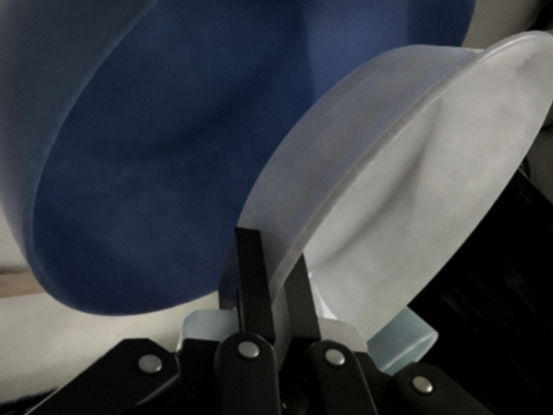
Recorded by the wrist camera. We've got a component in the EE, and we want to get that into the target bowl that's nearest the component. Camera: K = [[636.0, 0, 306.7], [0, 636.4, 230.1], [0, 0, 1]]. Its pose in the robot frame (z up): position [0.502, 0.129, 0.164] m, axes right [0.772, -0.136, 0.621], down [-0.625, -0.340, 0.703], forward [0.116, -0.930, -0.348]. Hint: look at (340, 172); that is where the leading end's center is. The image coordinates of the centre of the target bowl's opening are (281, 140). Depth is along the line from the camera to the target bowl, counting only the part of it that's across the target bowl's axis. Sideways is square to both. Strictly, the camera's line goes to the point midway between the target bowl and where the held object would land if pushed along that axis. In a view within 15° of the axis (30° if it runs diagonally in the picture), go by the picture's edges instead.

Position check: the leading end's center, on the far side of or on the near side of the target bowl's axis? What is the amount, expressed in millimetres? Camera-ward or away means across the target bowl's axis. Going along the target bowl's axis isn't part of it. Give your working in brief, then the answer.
Leading end at (340, 172), target bowl at (281, 140)
Gap along the axis ≈ 17.9 mm
Pushed straight in, it lands at (306, 137)
Its miss has a component of 15.0 px to the far side
Scale that way ≈ 1.39 px/mm
Offset = 15.0 / 1.39 = 10.8 mm
Final answer: Far side, 10.8 mm

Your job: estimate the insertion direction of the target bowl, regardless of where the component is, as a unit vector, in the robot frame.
[0.00, 0.00, -1.00]

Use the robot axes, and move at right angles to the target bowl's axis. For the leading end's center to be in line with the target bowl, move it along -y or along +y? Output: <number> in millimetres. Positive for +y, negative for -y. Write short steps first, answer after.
Move right ≈ -7.0 mm, along [0.98, 0.21, 0.00]
Move to the far side ≈ -10.8 mm, along [0.21, -0.98, 0.00]
y: -7.0 × 0.21 + -10.8 × -0.98 = 9.1 mm
Final answer: 9.1

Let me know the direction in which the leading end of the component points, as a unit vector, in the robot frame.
[-0.10, -0.05, -0.99]

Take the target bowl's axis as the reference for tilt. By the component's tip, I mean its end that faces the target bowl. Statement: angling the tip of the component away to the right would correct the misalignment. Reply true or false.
true

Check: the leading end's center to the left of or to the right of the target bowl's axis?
Right

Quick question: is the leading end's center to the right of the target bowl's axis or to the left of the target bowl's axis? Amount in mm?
Right, 7.0 mm

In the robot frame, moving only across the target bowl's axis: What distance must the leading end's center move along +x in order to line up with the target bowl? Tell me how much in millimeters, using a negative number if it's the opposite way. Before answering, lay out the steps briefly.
Move right ≈ -7.0 mm, along [0.98, 0.21, 0.00]
Move to the far side ≈ -10.8 mm, along [0.21, -0.98, 0.00]
x: -7.0 × 0.98 + -10.8 × 0.21 = -9.1 mm
Final answer: -9.1

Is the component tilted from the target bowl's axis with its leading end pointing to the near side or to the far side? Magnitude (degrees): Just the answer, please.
Far side, 1°

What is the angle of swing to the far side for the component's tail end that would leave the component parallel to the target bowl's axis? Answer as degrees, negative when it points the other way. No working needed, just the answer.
1
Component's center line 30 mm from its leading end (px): (408, 229)
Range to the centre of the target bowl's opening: 20.8 cm
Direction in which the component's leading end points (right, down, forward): [-0.69, -0.62, 0.38]
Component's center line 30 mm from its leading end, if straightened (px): (401, 237)
